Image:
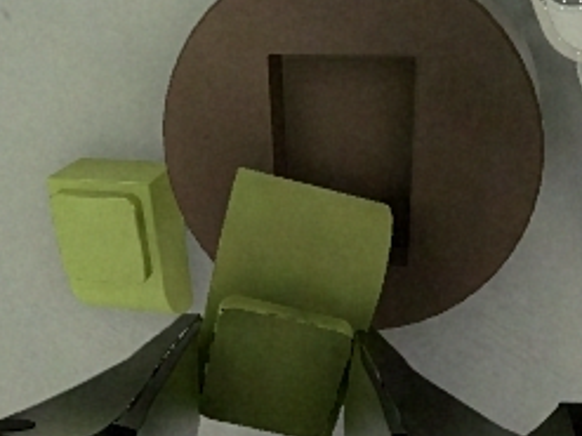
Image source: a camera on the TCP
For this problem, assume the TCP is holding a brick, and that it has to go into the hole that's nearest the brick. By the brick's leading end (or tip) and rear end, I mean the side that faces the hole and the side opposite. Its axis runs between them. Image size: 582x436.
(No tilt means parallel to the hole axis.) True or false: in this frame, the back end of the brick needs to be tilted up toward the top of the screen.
False
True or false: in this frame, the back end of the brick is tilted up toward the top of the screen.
True
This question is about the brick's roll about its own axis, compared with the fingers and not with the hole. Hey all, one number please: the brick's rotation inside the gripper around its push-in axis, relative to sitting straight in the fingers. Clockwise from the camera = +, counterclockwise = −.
12°
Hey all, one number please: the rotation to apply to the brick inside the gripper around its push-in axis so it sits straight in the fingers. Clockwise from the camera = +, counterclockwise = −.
-12°
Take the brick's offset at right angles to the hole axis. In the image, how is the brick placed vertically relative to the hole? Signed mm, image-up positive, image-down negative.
-20 mm
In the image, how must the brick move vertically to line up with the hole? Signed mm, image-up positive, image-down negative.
+20 mm
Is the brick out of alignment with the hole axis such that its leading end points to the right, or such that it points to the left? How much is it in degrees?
Left, 14°
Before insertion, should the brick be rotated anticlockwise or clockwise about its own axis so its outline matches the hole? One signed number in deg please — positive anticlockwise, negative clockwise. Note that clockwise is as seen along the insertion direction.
16
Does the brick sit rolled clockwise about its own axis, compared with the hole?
Yes
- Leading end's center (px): (287, 289)
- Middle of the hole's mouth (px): (341, 165)
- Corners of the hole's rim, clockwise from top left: (267, 53), (416, 55), (408, 266), (278, 256)
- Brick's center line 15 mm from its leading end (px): (284, 320)
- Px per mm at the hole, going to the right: 4.3
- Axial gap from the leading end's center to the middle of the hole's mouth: 25 mm
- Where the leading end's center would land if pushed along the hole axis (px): (314, 243)
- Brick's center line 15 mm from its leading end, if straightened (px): (266, 323)
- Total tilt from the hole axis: 15°
